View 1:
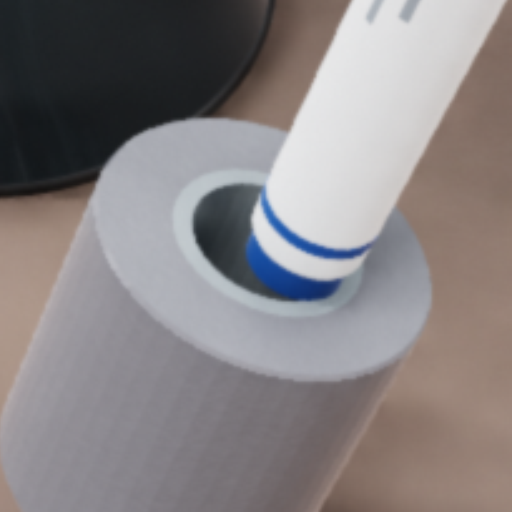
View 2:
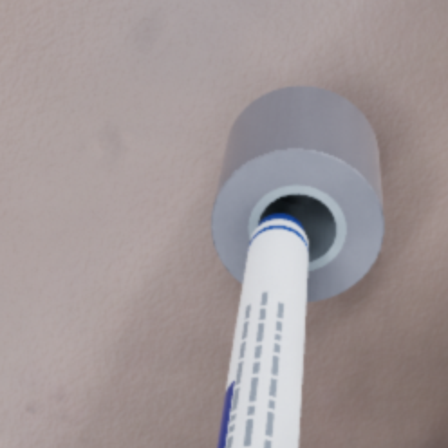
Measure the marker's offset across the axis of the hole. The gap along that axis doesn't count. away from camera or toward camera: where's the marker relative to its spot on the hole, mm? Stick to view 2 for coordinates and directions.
away from camera, 1.6 mm

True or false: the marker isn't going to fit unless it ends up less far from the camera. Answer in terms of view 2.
True

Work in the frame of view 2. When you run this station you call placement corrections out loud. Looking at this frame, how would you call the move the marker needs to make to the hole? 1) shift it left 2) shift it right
2

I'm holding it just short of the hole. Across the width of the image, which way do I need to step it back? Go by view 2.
To the right.

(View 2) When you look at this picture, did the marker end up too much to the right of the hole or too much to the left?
left
